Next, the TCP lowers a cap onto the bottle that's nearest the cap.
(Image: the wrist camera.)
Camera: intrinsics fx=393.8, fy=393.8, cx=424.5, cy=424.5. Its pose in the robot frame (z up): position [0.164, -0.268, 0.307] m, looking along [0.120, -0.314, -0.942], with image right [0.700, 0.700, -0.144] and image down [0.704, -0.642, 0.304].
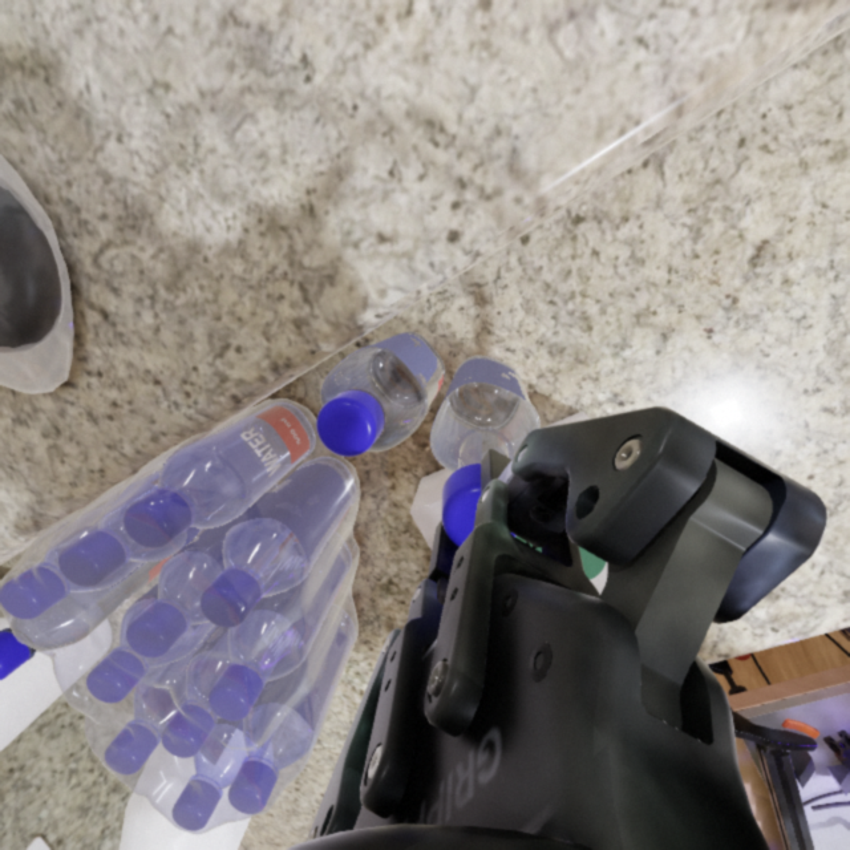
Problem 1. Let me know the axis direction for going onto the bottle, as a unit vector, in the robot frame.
[0.00, 0.00, -1.00]
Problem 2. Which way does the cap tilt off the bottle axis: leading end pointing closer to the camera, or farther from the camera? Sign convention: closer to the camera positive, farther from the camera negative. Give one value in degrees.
2
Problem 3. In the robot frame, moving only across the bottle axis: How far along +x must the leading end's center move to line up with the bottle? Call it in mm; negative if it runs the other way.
1.1
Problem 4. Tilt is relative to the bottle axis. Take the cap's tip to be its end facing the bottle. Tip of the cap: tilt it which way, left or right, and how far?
5° to the right
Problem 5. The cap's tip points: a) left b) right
a
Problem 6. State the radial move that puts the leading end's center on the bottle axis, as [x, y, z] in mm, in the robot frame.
[1.1, 1.6, 0.0]
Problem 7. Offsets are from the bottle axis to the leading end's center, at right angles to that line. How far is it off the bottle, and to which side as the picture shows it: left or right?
1.9 mm to the left
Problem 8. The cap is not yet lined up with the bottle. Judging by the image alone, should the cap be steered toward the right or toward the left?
Toward the right
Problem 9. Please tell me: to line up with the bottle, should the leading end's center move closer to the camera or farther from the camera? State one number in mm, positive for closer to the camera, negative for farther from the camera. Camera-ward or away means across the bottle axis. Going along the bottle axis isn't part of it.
0.3
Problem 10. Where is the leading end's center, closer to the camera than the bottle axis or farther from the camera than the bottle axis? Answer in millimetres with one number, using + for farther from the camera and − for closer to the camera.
0.3
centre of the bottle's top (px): (483, 466)
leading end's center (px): (478, 496)
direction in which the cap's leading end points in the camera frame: [0.05, -0.34, 0.94]
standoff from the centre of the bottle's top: 31.0 mm
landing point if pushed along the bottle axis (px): (479, 466)
